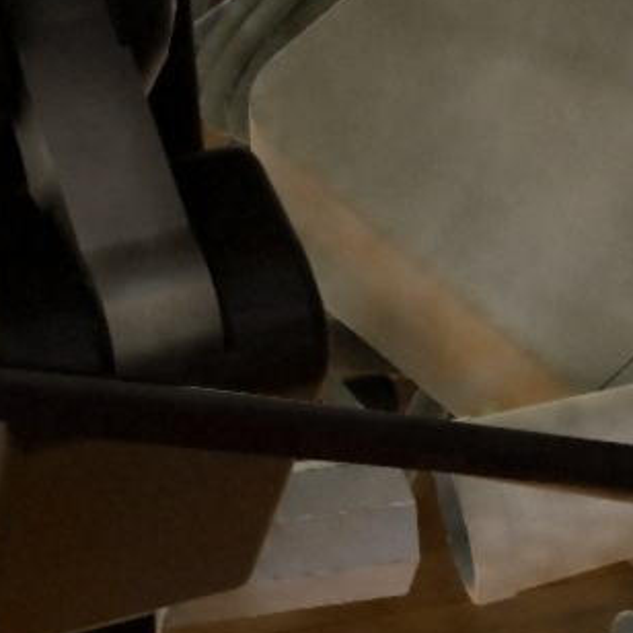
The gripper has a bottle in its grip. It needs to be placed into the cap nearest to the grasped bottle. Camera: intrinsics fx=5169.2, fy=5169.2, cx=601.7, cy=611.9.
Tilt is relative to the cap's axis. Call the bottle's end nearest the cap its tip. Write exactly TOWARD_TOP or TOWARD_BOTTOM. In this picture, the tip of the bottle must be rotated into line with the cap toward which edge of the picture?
TOWARD_TOP

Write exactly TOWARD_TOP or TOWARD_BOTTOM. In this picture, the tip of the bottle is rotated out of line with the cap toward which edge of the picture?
TOWARD_BOTTOM

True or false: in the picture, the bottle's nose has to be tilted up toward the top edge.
True

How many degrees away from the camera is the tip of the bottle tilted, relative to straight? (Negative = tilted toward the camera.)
15°

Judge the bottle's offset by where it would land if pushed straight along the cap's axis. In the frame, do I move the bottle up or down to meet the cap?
down

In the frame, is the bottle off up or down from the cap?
up

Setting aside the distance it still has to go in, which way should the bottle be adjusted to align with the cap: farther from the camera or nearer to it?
Farther
